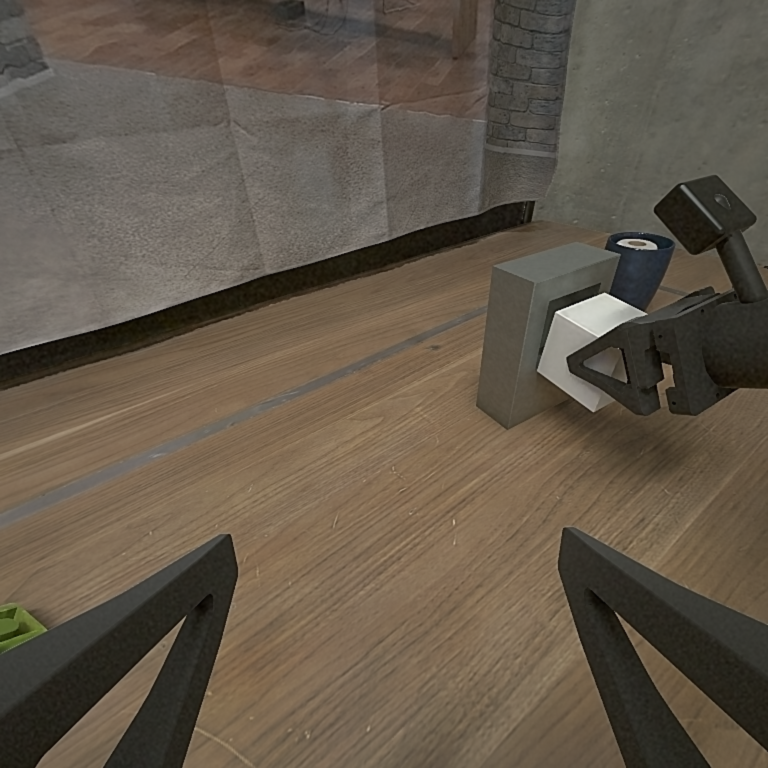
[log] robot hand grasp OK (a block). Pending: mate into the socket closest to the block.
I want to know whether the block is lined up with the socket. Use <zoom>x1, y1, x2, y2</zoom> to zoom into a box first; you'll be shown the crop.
<zoom>460, 250, 650, 440</zoom>
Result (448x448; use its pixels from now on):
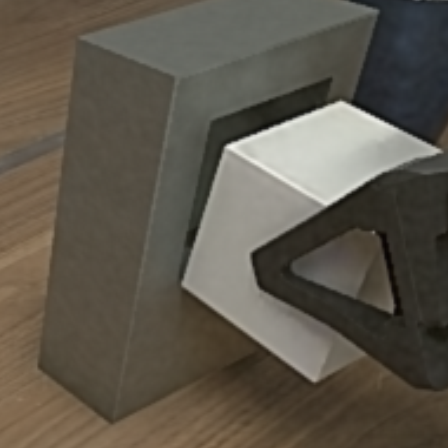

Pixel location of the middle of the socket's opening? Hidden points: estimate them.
(253, 181)

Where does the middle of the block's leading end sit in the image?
(258, 195)

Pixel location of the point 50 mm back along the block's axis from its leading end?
(369, 262)

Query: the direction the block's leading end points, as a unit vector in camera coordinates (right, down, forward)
[-0.51, -0.57, 0.65]

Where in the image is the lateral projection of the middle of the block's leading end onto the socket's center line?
(264, 186)

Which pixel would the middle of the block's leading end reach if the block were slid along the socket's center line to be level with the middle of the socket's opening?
(248, 190)

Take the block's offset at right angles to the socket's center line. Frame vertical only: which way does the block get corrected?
Toward the top

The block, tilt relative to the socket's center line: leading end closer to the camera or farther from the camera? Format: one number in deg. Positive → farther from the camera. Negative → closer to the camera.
-2.3

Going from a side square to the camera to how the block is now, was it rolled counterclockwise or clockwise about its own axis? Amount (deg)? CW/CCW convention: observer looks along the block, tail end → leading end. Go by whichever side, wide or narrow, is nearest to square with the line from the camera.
counterclockwise, 35.3 deg

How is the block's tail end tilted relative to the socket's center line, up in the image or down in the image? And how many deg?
down, 5.5 deg
